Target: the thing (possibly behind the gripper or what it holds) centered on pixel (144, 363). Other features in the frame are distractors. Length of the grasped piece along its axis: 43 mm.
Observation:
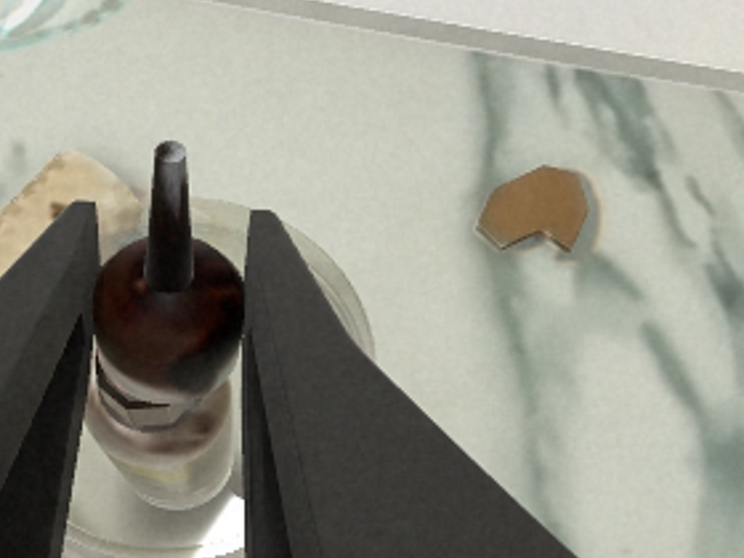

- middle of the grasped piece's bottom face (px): (168, 346)
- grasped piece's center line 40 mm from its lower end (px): (170, 165)
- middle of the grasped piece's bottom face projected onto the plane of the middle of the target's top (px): (171, 361)
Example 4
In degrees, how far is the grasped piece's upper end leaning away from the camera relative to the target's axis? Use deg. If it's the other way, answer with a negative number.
8
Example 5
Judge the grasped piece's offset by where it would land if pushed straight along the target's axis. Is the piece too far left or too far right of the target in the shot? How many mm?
Right, 4.0 mm
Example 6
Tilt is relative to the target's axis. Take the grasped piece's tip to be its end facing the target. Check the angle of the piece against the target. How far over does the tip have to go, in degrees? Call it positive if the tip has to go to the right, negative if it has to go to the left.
+7°
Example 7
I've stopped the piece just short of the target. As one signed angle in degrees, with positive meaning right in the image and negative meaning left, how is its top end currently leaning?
7°
